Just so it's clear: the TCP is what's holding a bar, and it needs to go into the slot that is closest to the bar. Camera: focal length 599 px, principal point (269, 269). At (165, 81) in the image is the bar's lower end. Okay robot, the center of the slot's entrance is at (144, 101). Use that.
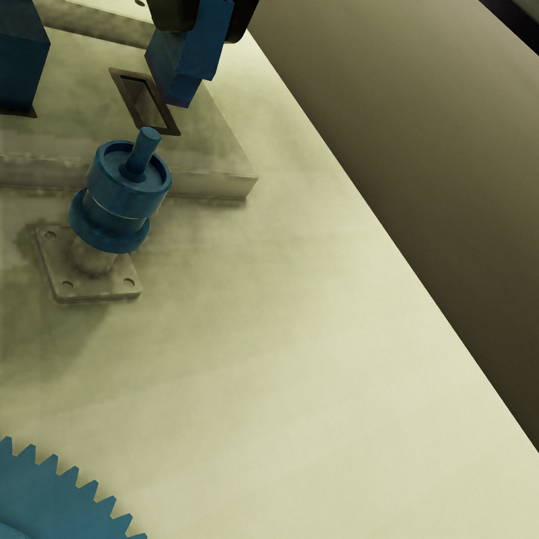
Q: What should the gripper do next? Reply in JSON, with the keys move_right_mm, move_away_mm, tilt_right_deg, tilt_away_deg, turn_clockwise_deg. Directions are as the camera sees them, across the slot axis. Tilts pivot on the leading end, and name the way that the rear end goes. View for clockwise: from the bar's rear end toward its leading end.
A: {"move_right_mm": -2.5, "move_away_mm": -0.8, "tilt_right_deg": 0, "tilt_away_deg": 1, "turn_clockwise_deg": -5}
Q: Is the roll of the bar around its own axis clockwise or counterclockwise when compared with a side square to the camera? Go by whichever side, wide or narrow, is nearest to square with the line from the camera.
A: Counterclockwise
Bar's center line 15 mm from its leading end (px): (190, 28)
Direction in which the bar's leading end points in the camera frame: [-0.49, 0.62, 0.62]
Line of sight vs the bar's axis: 61.3°
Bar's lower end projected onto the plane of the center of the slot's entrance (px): (154, 104)
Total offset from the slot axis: 3 mm
